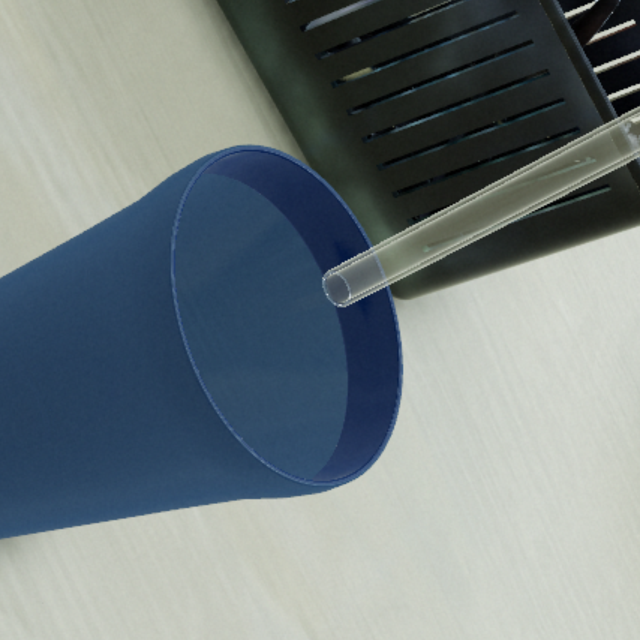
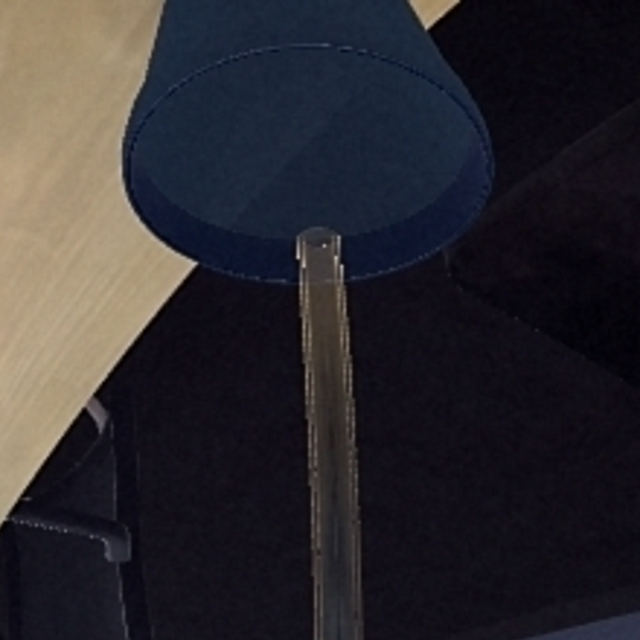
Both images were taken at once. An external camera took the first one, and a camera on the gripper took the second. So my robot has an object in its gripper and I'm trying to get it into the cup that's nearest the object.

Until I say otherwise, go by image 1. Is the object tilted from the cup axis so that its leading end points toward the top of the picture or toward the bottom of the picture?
down
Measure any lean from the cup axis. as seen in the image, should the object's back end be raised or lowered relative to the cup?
it should be lowered.
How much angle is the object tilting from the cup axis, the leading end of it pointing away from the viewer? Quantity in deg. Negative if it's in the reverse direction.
5
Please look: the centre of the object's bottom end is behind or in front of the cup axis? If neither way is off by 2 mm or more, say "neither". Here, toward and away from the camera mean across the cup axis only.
in front
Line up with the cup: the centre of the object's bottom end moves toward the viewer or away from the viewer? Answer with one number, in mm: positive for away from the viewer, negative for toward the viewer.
2.9
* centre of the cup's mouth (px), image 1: [292, 314]
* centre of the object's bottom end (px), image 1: [336, 289]
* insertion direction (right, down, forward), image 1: [-0.76, 0.22, 0.61]
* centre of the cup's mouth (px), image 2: [309, 180]
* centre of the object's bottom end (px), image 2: [317, 237]
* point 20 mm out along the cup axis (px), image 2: [316, 236]
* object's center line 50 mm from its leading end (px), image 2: [331, 424]
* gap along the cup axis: 17.0 mm
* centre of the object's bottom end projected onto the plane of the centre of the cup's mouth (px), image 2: [312, 190]
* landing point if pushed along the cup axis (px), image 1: [282, 308]
